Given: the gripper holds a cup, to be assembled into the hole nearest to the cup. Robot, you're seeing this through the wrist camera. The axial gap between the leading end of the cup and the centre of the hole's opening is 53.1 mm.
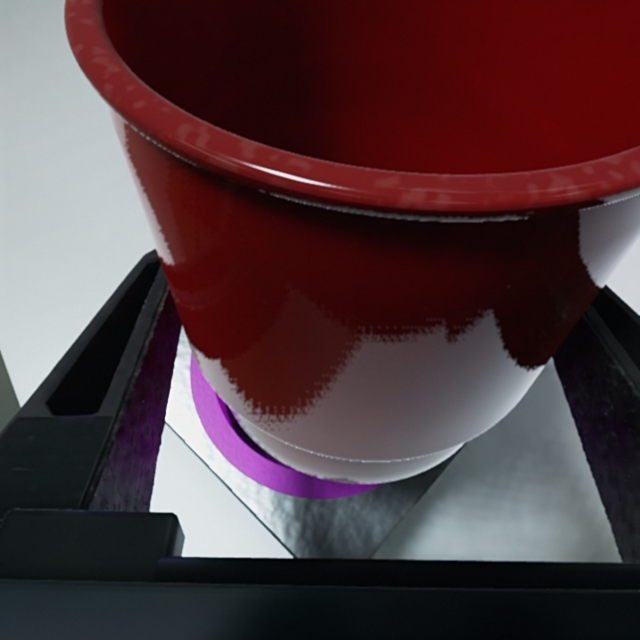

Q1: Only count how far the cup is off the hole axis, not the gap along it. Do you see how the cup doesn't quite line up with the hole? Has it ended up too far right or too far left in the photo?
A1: It's ended up too far right.

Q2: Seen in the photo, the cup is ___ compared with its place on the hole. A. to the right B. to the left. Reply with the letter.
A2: A

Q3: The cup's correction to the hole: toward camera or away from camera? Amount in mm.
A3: Away from camera, 13 mm.

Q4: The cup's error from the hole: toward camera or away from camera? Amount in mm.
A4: Toward camera, 13 mm.

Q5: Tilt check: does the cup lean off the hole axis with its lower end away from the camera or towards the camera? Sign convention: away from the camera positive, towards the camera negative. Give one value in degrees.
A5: -14

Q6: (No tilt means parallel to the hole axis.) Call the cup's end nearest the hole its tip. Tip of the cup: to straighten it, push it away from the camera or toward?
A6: Away

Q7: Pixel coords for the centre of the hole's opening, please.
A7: x=320, y=361

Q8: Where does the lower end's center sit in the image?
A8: x=354, y=352

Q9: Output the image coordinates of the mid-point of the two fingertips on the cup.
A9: x=362, y=257

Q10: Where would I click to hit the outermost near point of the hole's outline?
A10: x=305, y=472

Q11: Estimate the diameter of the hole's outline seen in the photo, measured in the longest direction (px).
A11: 216

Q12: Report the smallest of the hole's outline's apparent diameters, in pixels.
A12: 206

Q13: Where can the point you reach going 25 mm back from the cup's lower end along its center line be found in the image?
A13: x=363, y=292

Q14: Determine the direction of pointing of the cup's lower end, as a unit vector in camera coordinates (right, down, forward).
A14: [-0.02, 0.58, 0.81]

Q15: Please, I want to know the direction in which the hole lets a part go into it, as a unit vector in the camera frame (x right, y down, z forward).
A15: [-0.01, 0.37, 0.93]

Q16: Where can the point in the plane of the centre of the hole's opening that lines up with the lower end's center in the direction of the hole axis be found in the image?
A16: x=343, y=400
